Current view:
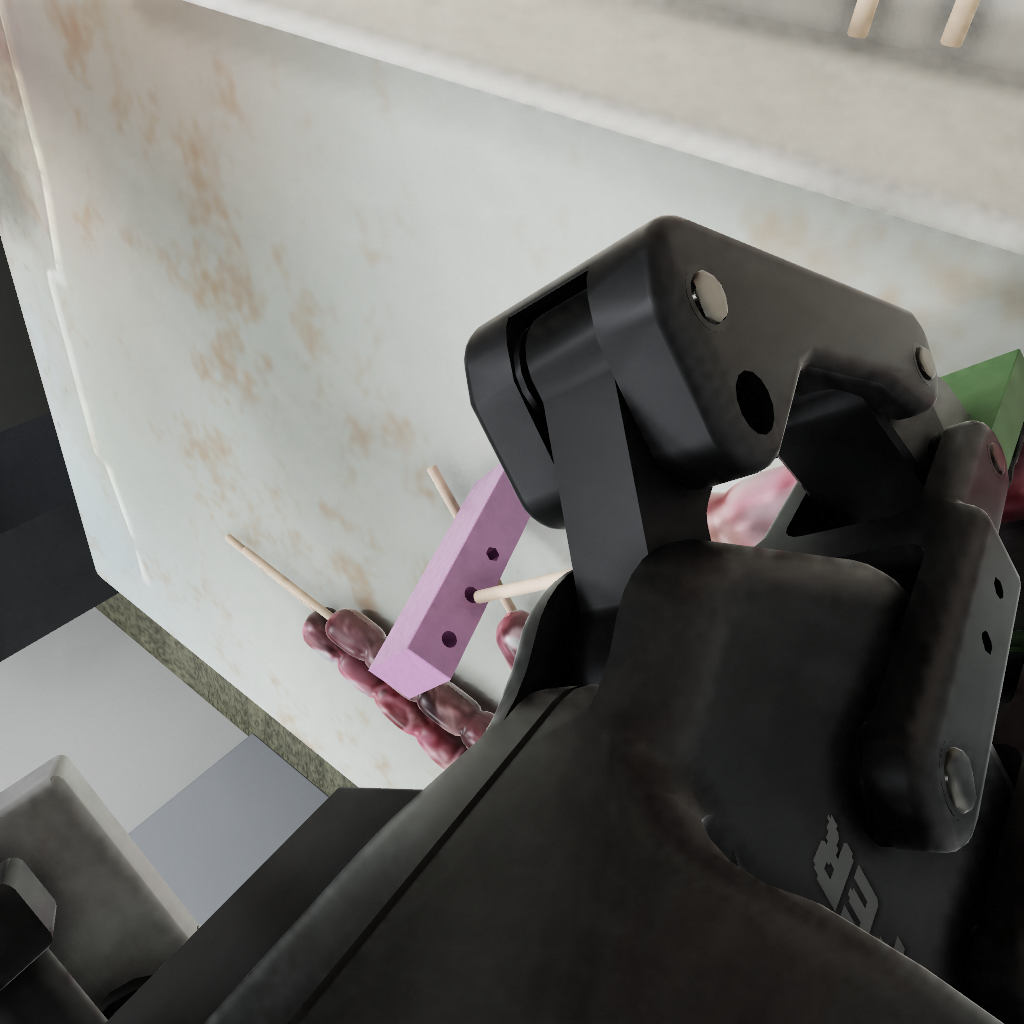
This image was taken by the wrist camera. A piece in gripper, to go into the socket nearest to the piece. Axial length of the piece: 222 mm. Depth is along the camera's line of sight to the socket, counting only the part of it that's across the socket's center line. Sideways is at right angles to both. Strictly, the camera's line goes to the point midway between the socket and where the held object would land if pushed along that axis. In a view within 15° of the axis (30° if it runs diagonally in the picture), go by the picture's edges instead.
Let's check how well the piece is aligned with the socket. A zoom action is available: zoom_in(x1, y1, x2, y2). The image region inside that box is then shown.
zoom_in(450, 540, 550, 640)
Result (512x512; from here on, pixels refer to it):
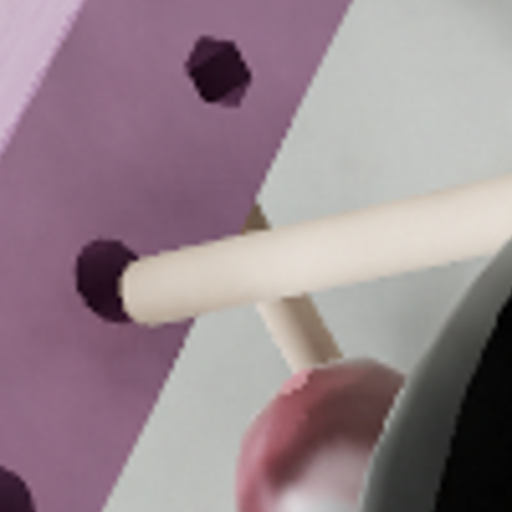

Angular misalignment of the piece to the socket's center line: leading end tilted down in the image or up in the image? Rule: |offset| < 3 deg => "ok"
up

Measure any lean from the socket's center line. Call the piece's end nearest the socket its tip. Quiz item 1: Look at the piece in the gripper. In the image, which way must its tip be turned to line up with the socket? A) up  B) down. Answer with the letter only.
B
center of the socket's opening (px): (112, 280)
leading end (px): (141, 293)
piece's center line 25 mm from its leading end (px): (407, 226)
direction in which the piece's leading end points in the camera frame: [-0.65, 0.23, 0.73]
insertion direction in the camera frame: [-0.54, 0.38, 0.75]
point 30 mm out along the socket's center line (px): (377, 122)
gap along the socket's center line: 2.7 mm
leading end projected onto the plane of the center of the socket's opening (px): (119, 306)
